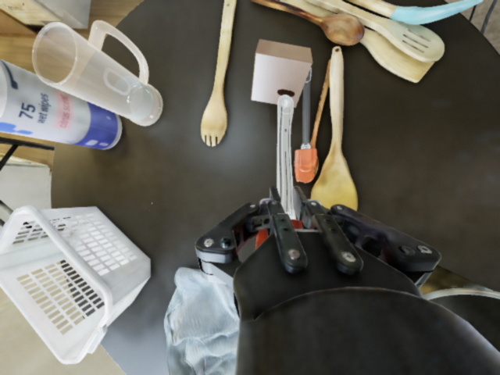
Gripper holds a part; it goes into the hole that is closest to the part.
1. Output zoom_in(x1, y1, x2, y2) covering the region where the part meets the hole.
zoom_in(250, 60, 350, 160)
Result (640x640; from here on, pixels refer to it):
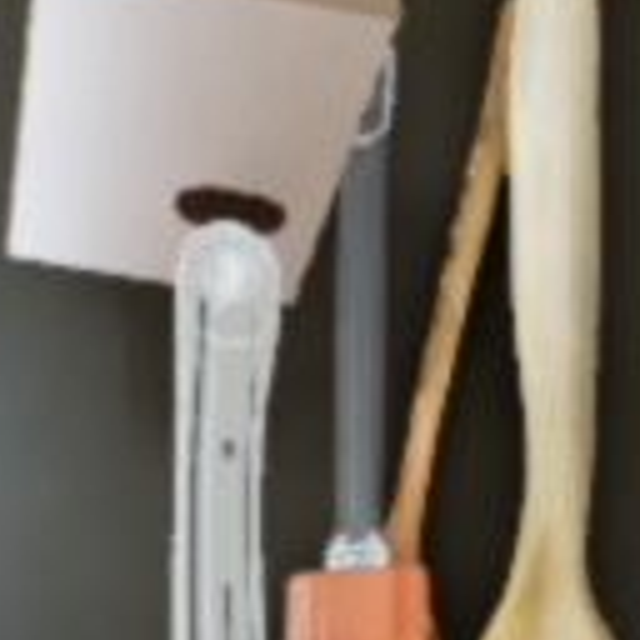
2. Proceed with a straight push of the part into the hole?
No. Swing the part's back end 13 degrees closer to the camera, pivoting on its leading end. Then push it straight in.
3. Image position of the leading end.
(227, 228)
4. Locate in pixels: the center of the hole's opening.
(230, 210)
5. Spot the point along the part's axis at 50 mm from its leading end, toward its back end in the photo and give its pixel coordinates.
(224, 410)
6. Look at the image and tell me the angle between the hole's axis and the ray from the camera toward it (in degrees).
27 degrees
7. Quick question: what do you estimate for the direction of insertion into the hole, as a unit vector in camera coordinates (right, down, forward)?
[0.14, -0.86, 0.50]
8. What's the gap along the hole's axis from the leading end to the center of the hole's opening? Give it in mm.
6 mm
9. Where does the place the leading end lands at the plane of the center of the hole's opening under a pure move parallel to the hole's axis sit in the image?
(227, 214)
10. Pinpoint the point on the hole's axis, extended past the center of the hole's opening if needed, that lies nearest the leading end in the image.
(230, 224)
